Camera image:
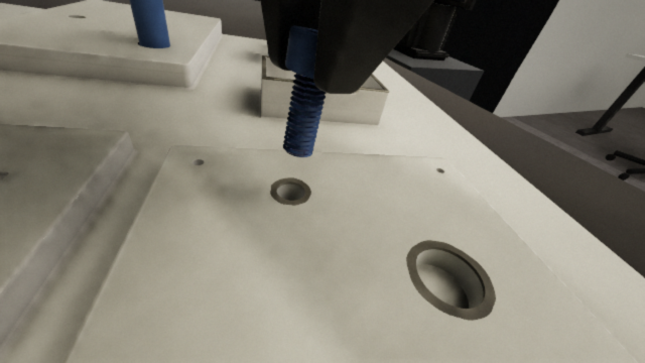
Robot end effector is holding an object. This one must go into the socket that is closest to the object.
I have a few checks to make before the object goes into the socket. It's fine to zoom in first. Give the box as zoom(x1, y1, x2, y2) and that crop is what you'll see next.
zoom(200, 20, 400, 220)
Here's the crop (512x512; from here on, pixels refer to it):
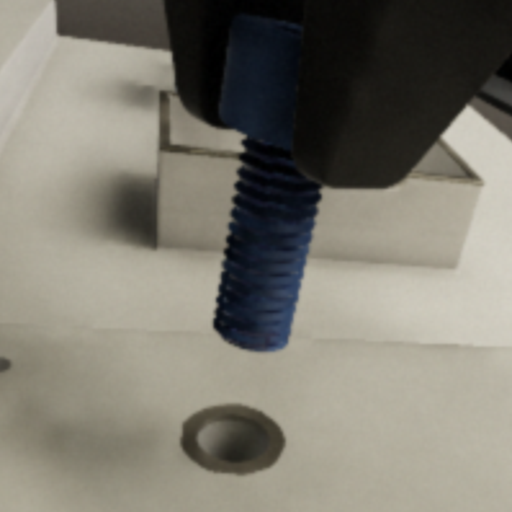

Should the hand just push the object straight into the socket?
No. Swing the object's rear end 4° left and 4° towards the camera, pivoting on its lower end. Move the object 1 mm left and 2 mm away from the camera. Then push it straight in.

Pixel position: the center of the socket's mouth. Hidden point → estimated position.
(233, 437)

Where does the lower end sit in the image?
(250, 333)

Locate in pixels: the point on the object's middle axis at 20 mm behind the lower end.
(288, 136)

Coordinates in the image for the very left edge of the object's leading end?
(211, 326)

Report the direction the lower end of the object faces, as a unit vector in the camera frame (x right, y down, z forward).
[-0.22, 0.82, 0.53]

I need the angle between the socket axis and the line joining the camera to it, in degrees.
50°

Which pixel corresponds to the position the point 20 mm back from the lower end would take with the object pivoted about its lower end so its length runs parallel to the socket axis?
(274, 138)

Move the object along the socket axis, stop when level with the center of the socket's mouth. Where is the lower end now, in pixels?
(236, 446)
